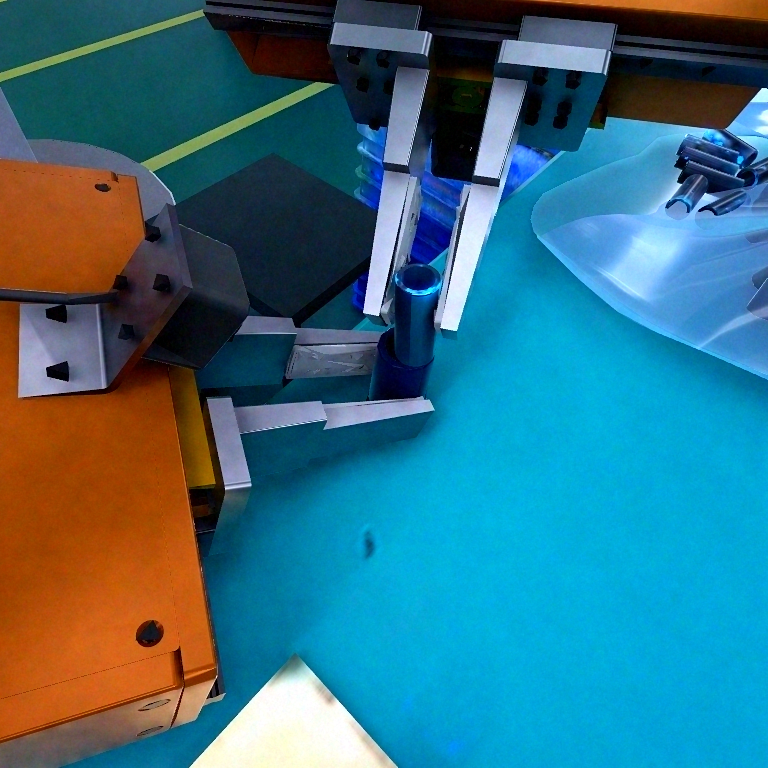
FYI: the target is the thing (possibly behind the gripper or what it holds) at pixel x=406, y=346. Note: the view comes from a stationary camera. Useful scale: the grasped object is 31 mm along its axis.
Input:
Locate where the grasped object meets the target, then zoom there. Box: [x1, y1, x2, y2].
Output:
[360, 290, 530, 460]
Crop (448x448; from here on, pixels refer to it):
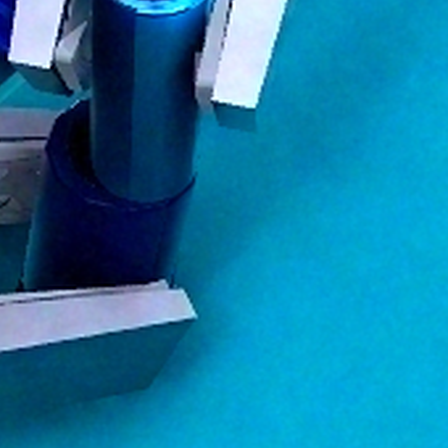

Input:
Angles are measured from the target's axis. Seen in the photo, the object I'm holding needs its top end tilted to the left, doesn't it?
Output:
No

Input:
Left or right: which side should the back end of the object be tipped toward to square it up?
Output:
Right

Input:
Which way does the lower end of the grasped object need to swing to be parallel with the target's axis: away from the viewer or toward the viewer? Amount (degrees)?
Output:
Toward, 2 degrees

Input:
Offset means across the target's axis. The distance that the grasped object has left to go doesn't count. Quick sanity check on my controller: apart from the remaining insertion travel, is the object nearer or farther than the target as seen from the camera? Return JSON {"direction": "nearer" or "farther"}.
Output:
{"direction": "nearer"}

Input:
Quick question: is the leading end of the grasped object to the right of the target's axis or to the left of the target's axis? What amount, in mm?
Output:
Right, 2.8 mm

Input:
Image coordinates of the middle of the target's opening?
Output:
[123, 148]

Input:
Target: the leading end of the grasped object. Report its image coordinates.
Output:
[144, 162]

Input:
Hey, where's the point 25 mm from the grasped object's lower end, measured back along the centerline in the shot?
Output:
[151, 11]

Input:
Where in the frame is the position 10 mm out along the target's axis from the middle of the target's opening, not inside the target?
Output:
[135, 92]

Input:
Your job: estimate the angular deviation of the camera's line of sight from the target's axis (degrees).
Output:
41 degrees

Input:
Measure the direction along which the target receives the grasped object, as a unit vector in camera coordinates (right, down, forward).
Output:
[-0.10, 0.59, 0.80]

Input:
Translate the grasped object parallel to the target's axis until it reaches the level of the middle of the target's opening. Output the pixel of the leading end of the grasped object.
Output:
[141, 174]
